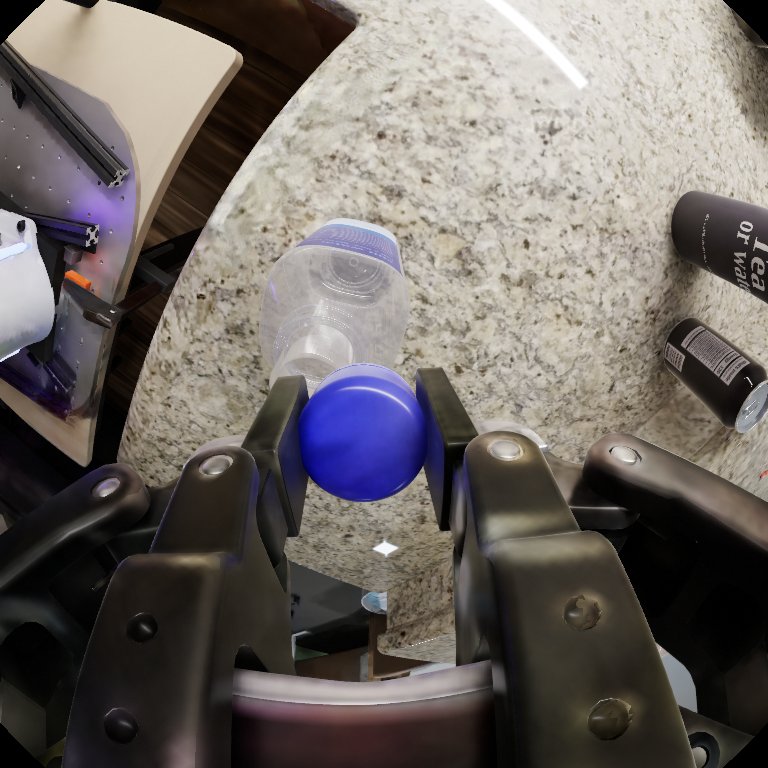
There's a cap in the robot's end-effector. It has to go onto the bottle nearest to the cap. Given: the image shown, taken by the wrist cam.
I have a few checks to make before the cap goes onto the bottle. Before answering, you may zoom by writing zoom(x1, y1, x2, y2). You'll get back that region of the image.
zoom(220, 220, 500, 500)
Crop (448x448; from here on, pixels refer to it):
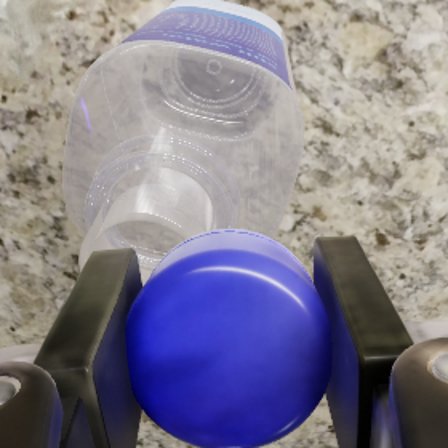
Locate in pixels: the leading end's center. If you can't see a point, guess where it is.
(230, 316)
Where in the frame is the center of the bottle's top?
(142, 271)
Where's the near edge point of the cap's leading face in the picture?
(251, 230)
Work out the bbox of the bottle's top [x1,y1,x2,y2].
[79, 213, 207, 322]
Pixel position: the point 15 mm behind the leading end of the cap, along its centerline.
(228, 343)
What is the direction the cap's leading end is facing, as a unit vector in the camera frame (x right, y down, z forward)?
[-0.04, -0.18, 0.98]
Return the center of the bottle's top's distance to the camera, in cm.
10.8 cm
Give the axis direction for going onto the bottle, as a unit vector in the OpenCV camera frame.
[0.00, -0.54, 0.84]
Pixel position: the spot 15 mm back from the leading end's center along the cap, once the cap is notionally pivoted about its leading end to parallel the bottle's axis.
(225, 376)
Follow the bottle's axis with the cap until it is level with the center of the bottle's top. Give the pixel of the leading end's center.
(233, 282)
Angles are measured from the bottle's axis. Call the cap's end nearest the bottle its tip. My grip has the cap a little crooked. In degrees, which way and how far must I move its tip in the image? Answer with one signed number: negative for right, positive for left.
2.8°
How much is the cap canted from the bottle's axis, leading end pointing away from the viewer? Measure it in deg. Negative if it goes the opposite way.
22.4
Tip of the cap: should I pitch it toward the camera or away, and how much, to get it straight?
Toward, 22.4°
